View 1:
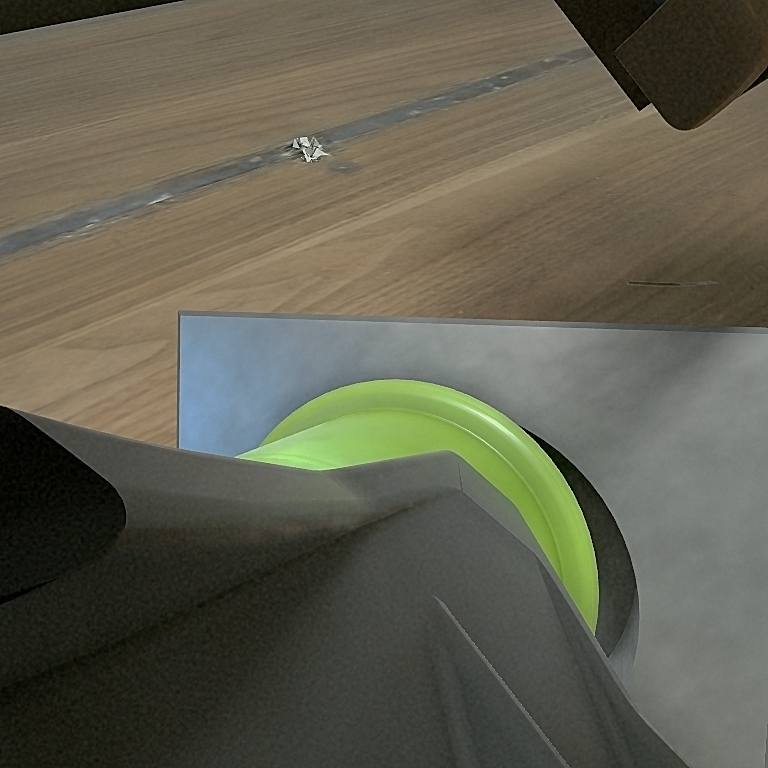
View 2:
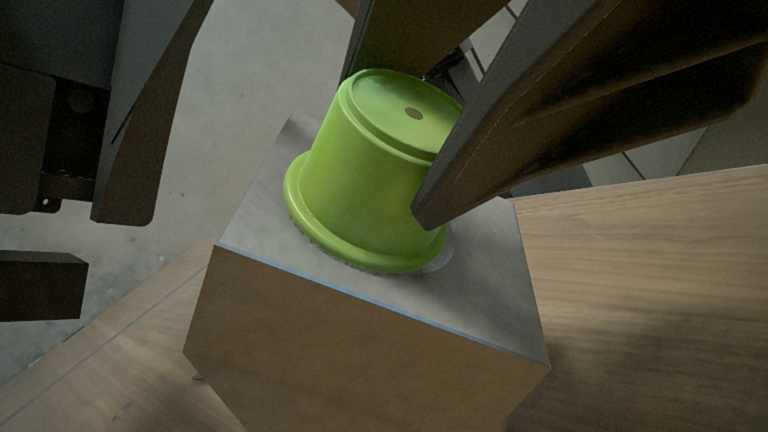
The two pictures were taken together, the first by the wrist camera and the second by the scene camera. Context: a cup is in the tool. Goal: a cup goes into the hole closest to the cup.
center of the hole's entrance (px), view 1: (431, 600)
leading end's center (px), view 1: (400, 572)
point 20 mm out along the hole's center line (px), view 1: (390, 659)
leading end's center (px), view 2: (366, 207)
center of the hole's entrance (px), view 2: (377, 211)
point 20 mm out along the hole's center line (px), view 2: (404, 157)
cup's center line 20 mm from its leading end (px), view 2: (392, 155)
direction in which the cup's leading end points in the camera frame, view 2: [-0.37, 0.70, 0.61]
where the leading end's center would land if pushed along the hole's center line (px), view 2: (363, 213)
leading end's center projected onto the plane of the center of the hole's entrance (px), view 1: (405, 567)
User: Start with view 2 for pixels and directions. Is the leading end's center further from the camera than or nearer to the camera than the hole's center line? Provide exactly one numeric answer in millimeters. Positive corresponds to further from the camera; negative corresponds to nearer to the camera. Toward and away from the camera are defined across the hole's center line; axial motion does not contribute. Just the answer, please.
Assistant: -4
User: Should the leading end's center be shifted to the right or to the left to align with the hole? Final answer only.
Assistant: right
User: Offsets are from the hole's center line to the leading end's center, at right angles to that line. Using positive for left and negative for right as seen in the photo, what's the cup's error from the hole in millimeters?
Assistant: +3 mm
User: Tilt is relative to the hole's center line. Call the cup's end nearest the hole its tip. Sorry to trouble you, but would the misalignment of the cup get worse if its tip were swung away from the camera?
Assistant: Yes
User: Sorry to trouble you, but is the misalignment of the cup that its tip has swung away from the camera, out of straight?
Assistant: Yes
